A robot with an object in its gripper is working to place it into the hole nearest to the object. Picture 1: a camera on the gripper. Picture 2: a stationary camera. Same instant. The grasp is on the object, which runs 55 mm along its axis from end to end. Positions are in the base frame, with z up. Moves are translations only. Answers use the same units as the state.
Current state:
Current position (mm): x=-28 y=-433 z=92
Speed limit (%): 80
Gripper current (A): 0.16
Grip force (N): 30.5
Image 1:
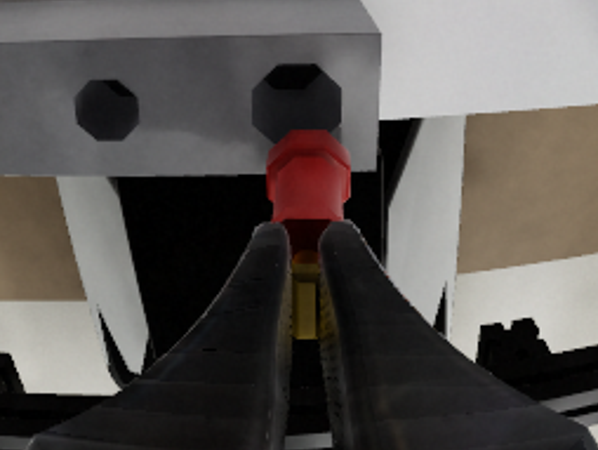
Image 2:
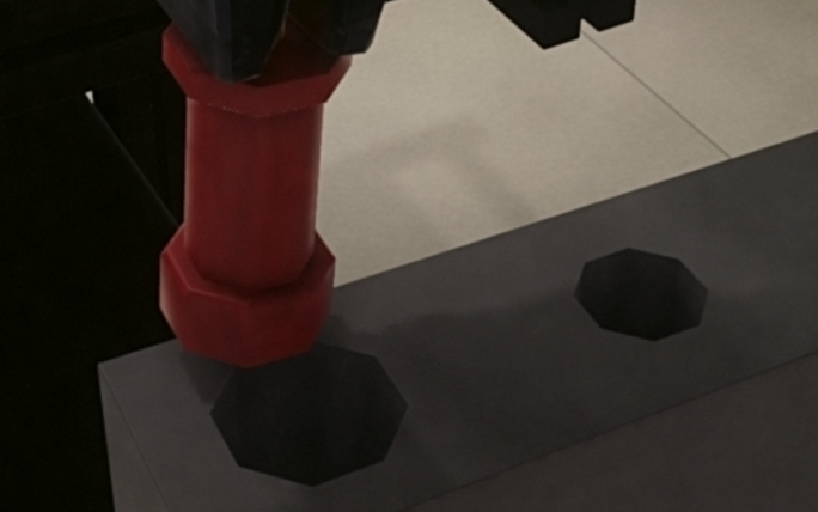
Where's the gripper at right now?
x=-28 y=-433 z=92
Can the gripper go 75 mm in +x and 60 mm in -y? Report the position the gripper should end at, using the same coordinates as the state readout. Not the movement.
x=47 y=-493 z=92
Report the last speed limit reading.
80%
